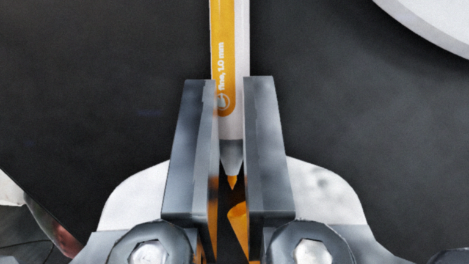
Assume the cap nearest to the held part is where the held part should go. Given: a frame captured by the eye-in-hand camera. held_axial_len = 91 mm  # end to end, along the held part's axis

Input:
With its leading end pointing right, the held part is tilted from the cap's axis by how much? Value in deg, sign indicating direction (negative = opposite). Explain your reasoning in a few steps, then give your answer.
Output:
Leading end at (232, 190)
30 mm back along its center line: (230, 86)
If it were straight, that would be at (188, 95)
The difference has a component of 41.7 px right
At about 3.62 px/mm, that's 41.7 / 3.62 = 11.5 mm
Its back end leans asin(11.5 / 30) = 23° that way, so its leading end points left
=> -23
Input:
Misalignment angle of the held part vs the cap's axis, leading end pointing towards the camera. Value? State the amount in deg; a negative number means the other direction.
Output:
-4
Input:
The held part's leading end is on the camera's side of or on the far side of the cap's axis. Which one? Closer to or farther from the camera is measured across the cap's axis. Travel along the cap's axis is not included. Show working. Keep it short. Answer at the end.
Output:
Leading end at (232, 190), cap at (242, 208)
Gap along the axis ≈ 7.8 mm
Pushed straight in, it lands at (243, 213)
Its miss has a component of 4.5 px towards the camera
Scale that way ≈ 1.36 px/mm
Offset = 4.5 / 1.36 = 3.3 mm
=> Camera's side
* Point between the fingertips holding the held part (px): (230, 108)
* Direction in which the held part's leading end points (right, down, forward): [0.02, 0.99, 0.17]
